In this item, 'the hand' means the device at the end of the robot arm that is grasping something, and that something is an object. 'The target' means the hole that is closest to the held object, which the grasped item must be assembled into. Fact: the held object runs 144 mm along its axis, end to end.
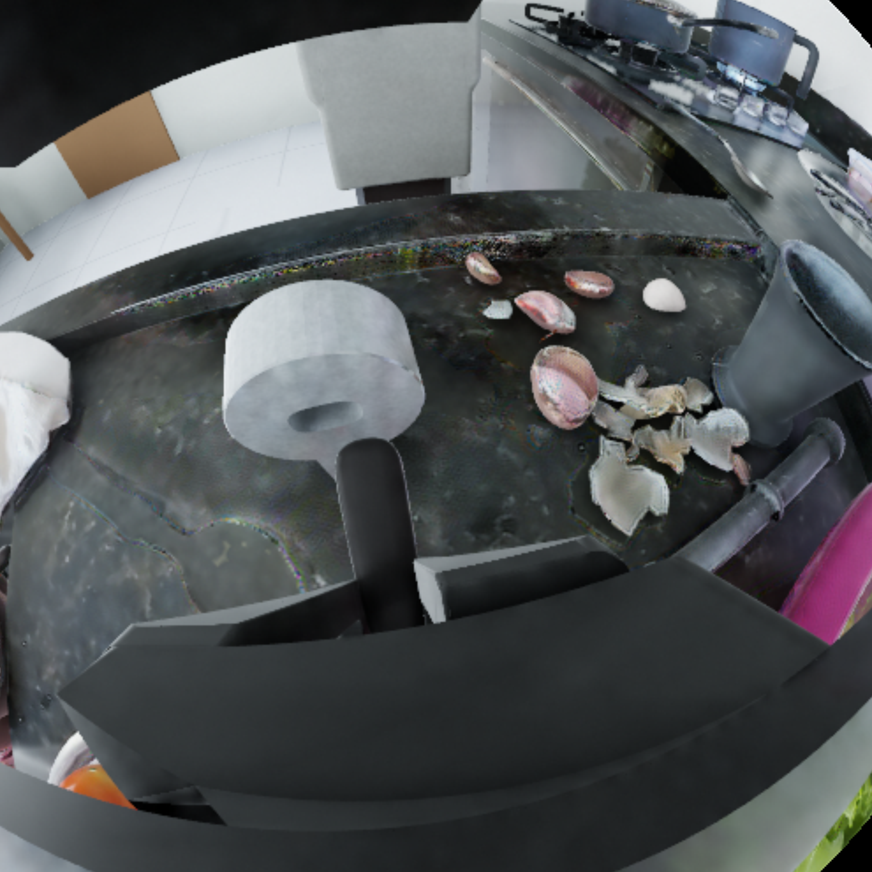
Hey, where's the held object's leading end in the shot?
(363, 439)

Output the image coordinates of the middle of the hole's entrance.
(325, 417)

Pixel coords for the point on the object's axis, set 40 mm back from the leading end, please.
(389, 581)

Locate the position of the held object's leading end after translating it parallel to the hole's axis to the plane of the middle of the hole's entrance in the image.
(359, 415)

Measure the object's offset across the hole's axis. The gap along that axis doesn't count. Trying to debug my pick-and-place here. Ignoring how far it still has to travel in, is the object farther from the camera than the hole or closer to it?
Farther

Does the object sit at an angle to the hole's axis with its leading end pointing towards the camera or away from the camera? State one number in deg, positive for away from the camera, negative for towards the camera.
-12.8

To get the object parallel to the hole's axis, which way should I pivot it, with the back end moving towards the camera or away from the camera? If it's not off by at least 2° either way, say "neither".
towards
